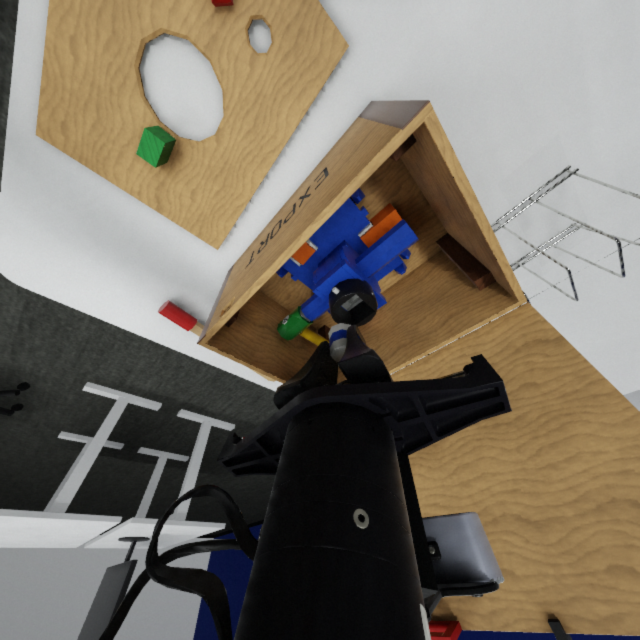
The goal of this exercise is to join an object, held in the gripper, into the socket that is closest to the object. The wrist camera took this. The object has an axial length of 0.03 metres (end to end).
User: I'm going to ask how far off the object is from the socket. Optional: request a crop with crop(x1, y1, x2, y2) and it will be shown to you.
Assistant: crop(280, 270, 390, 380)
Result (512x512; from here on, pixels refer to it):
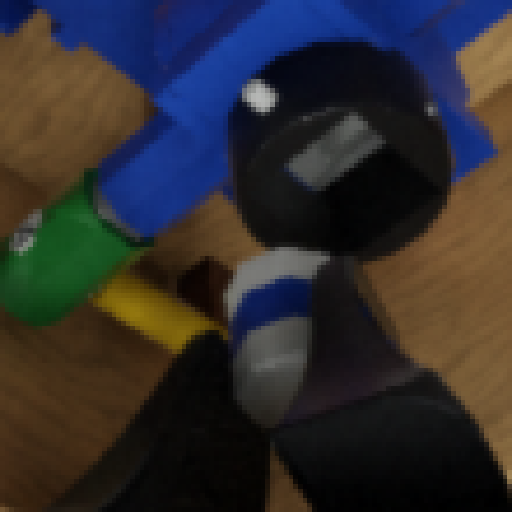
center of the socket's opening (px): [346, 193]
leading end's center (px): [284, 282]
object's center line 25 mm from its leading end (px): [298, 379]
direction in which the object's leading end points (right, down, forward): [-0.03, -0.68, 0.74]
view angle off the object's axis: 46°
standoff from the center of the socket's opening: 18.2 mm
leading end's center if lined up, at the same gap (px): [361, 253]
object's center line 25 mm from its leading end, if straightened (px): [301, 379]
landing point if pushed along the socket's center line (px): [274, 221]
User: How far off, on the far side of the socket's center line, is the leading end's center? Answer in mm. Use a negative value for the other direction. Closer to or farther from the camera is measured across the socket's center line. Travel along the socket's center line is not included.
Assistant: +3.7
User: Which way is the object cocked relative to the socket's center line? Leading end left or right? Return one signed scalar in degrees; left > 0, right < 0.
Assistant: -1
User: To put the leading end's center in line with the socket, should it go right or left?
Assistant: right
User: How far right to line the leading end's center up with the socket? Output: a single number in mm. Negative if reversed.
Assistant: +15.9
